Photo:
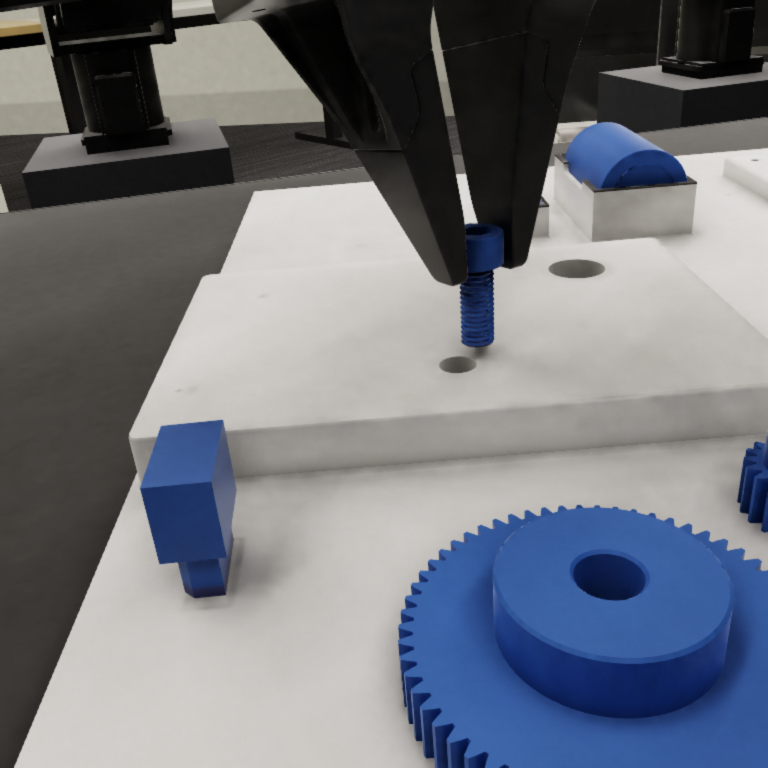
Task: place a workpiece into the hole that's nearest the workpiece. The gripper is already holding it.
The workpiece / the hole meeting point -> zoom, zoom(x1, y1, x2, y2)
zoom(420, 220, 600, 400)
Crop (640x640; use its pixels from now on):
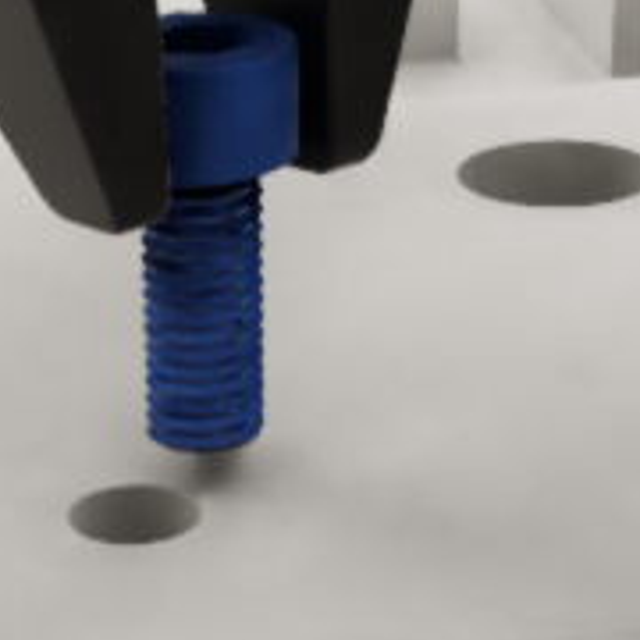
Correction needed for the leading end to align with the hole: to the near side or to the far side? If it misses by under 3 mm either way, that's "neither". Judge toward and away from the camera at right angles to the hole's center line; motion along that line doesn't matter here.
Near side
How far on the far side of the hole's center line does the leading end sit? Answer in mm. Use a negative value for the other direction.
6.7
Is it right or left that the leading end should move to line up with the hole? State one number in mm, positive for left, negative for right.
5.0
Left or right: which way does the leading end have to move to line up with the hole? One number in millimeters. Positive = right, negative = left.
-5.0
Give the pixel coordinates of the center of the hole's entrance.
(134, 512)
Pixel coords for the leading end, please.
(205, 431)
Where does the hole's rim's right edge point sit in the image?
(201, 510)
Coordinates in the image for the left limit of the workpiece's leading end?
(145, 433)
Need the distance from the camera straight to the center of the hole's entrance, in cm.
20.0 cm
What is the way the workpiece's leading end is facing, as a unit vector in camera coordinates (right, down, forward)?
[0.07, 0.88, 0.46]
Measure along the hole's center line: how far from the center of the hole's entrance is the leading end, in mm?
2.8 mm
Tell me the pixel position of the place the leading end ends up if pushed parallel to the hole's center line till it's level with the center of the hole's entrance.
(206, 468)
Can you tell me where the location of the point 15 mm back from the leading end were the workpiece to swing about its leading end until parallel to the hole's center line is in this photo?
(200, 228)
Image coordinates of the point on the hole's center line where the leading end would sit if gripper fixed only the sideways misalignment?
(133, 475)
